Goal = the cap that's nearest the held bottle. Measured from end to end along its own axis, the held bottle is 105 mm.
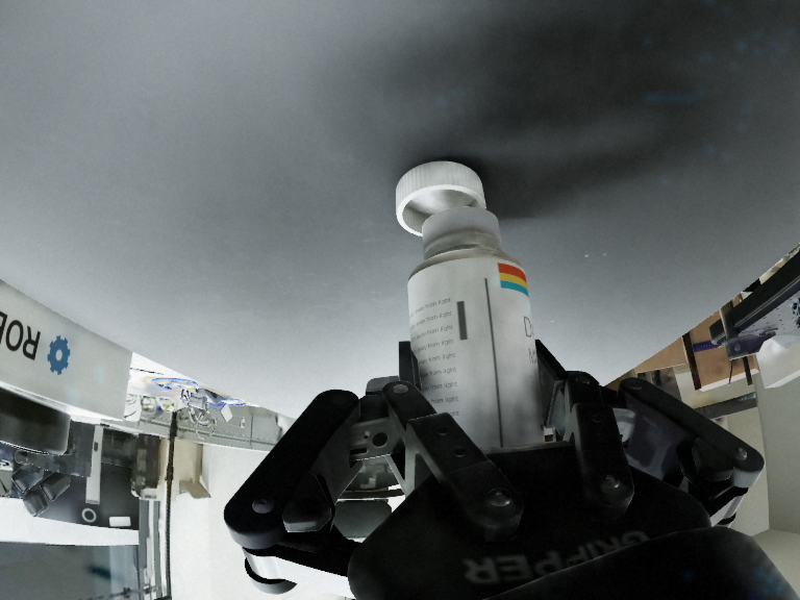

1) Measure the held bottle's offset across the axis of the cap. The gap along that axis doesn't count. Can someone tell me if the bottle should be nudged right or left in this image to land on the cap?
It should be nudged left.
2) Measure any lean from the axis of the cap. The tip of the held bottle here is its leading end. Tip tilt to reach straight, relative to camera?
5° away from the camera.
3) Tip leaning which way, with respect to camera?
Toward the camera.
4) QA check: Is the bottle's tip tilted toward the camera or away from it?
The tip is tilted 5° toward the camera.
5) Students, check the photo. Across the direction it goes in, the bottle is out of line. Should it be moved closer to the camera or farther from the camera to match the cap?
Closer
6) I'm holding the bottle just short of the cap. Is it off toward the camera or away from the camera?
It's off away from the camera.
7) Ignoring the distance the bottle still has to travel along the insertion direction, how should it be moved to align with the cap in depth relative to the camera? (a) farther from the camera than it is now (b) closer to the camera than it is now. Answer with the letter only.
b
